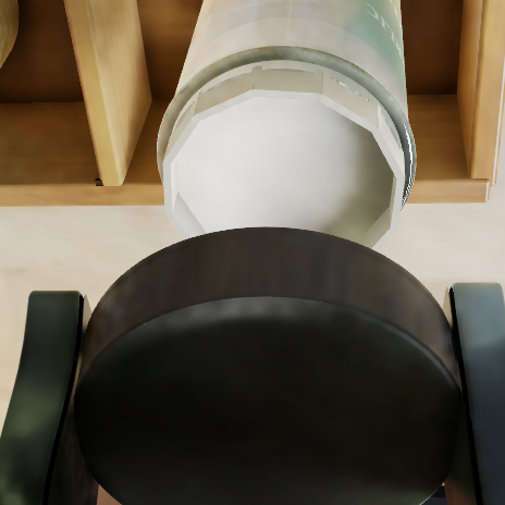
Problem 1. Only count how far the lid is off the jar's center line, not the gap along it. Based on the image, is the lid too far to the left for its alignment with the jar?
No
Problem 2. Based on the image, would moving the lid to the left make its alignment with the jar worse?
No
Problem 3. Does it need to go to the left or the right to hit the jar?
left
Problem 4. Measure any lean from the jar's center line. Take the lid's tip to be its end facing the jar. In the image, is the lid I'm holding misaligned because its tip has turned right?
No
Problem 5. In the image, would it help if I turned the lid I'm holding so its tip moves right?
Yes
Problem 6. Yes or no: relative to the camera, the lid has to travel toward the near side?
No
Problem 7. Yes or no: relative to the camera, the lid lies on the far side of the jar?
No
